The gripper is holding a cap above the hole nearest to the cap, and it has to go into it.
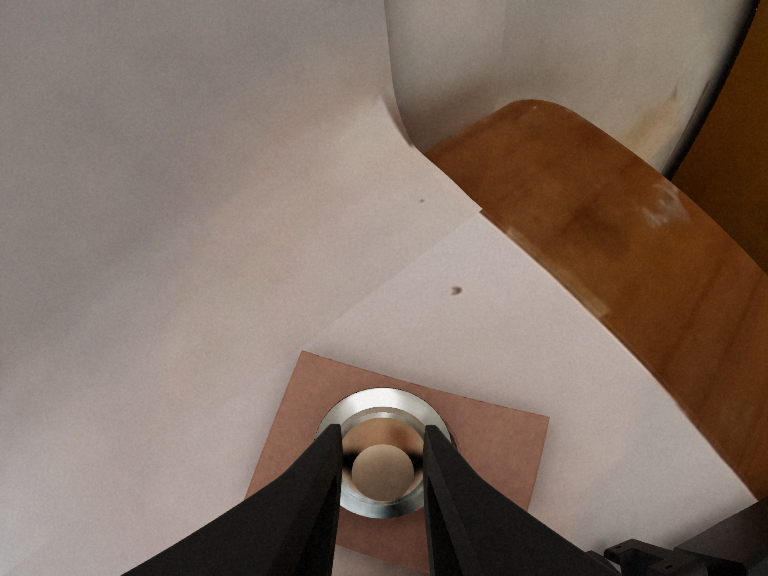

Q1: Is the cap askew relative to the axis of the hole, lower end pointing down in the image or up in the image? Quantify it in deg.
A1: up, 19°
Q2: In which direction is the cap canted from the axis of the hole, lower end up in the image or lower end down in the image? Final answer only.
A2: up
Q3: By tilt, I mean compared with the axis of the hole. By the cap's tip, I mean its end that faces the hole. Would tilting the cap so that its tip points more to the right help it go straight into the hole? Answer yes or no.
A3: yes
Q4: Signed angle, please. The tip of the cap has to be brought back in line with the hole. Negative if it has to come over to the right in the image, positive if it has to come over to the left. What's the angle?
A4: -6°
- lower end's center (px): (382, 454)
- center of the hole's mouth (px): (406, 458)
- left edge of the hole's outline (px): (351, 458)
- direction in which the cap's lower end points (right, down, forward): [-0.01, 0.16, 0.99]
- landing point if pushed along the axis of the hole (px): (391, 459)
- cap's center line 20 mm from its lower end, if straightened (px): (375, 450)
